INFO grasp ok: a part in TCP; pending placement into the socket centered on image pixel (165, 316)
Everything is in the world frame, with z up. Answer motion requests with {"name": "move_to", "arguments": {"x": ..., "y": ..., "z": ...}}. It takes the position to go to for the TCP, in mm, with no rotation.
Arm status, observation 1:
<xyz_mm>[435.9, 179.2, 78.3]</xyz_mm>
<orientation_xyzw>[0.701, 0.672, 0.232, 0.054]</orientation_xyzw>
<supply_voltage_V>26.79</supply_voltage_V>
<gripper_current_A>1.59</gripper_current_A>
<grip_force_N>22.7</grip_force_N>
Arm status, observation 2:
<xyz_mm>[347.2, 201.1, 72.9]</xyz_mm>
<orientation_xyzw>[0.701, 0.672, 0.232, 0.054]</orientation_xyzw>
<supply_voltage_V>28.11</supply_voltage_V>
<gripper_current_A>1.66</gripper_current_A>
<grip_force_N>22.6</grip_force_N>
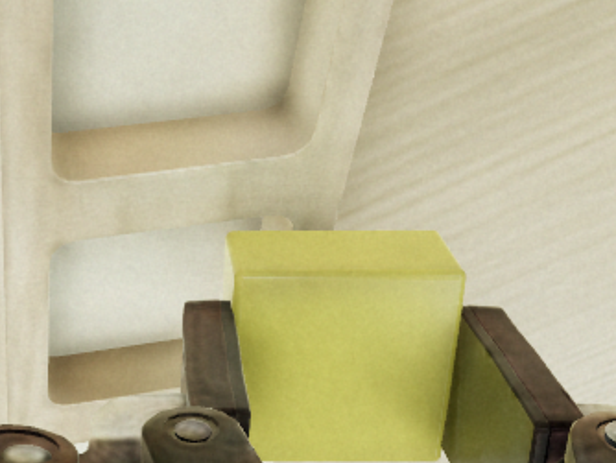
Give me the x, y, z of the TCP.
[347.2, 201.1, 72.9]
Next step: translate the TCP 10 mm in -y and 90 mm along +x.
{"name": "move_to", "arguments": {"x": 437.2, "y": 191.1, "z": 72.9}}
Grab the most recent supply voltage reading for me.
28.11 V
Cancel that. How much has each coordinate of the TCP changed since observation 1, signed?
[-88.7, 21.9, -5.4]
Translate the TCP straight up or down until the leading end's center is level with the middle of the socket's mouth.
{"name": "move_to", "arguments": {"x": 347.2, "y": 201.1, "z": 58.8}}
